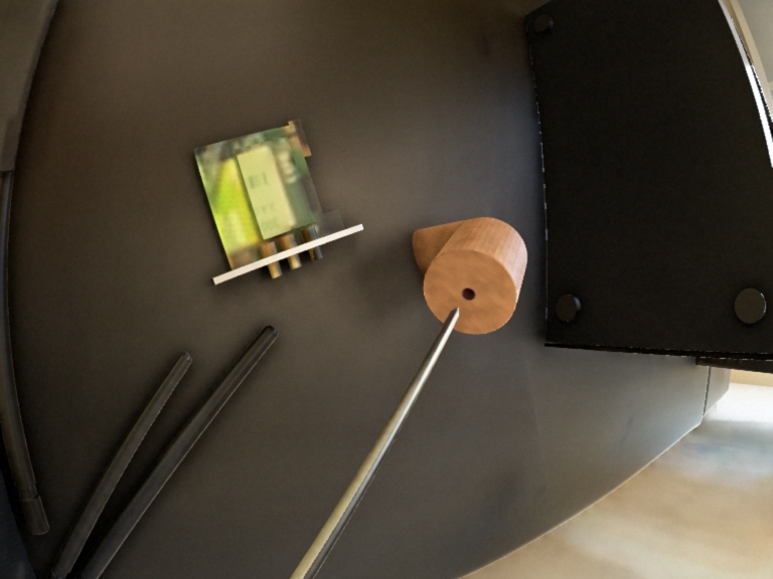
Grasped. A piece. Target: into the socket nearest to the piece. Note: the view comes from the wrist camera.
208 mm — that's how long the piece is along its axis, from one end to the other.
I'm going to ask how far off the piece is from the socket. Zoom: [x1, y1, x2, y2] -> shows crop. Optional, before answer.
[390, 240, 500, 350]
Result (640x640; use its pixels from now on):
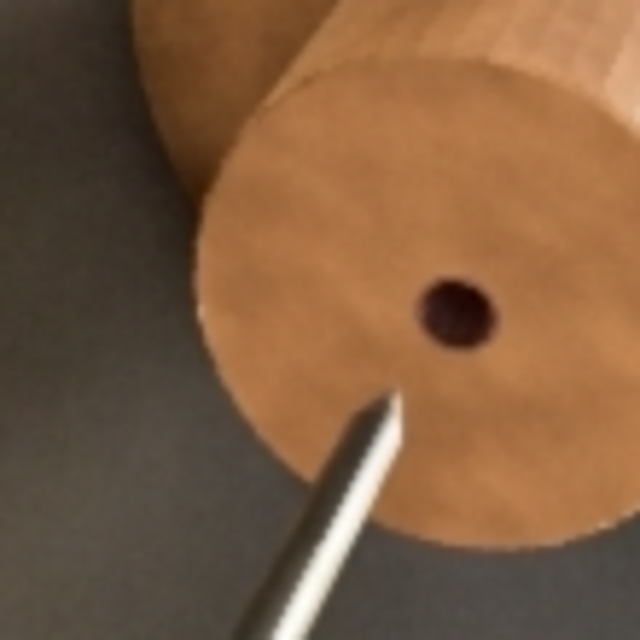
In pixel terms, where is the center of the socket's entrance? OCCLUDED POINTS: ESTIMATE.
(457, 315)
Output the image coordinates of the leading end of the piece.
(392, 395)
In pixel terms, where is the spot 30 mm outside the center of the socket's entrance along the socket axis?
(350, 530)
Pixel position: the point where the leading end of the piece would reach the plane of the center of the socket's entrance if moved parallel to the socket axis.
(435, 311)
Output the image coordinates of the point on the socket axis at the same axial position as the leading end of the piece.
(415, 400)
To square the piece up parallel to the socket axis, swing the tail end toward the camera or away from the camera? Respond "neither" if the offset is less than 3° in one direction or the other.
away
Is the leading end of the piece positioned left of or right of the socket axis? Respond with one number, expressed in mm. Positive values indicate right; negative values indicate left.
-1.6
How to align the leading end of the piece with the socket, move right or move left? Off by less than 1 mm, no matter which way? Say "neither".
right
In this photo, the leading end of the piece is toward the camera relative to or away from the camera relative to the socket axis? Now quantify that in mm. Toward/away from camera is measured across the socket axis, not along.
away, 0.6 mm
